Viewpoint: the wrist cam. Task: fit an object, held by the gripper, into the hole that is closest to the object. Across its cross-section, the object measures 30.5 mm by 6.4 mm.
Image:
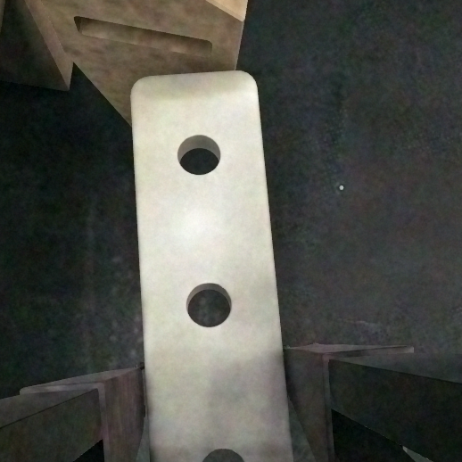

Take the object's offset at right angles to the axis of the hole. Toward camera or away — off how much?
6 mm away from the camera.
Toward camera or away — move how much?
6 mm toward the camera.
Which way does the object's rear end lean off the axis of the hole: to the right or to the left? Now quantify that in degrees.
11 degrees right
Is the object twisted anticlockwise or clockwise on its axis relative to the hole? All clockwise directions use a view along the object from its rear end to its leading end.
Anticlockwise
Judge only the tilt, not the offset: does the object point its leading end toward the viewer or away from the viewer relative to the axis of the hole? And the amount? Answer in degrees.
10 degrees away
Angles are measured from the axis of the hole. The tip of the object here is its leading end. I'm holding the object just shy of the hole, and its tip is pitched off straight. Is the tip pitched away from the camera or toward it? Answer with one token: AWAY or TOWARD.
AWAY
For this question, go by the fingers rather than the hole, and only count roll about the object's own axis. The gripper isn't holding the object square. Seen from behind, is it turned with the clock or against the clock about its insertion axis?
It's turned with the clock.
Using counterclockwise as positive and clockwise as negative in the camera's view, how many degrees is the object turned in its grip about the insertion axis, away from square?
-2°
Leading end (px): [193, 78]
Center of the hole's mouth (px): [144, 37]
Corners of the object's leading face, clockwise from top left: [135, 73], [250, 67], [248, 84], [139, 90]
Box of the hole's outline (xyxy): [72, 15, 212, 58]
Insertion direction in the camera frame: [0.15, -0.99, 0.04]
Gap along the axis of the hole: 3 mm
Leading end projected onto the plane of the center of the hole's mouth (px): [195, 65]
